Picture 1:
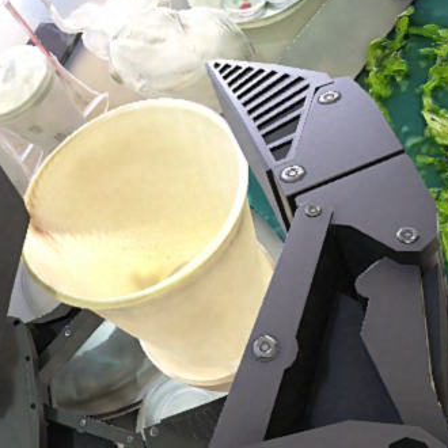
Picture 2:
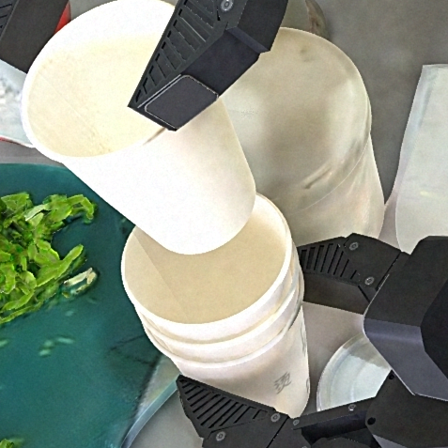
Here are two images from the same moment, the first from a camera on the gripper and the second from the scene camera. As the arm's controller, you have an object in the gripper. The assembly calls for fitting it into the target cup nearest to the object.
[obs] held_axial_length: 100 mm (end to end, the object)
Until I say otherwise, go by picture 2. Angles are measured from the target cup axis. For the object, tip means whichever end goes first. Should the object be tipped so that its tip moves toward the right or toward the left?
Its tip should move toward the left.
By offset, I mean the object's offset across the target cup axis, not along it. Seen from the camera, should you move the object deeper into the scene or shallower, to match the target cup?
Shallower
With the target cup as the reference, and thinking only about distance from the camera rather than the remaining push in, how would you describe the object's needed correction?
Closer to the camera
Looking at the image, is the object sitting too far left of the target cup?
No
